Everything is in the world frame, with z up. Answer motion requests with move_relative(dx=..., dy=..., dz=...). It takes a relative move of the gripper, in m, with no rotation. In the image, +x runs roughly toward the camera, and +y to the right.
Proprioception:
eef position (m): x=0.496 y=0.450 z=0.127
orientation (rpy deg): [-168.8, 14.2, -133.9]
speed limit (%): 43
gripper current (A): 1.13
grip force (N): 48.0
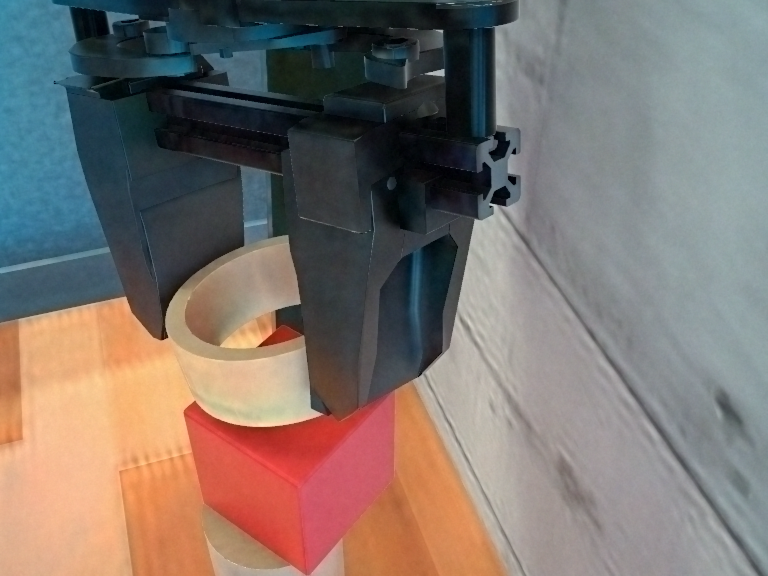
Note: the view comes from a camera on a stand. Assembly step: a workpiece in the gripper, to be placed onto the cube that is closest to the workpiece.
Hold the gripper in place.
move_relative(dx=0.000, dy=0.000, dz=0.000)
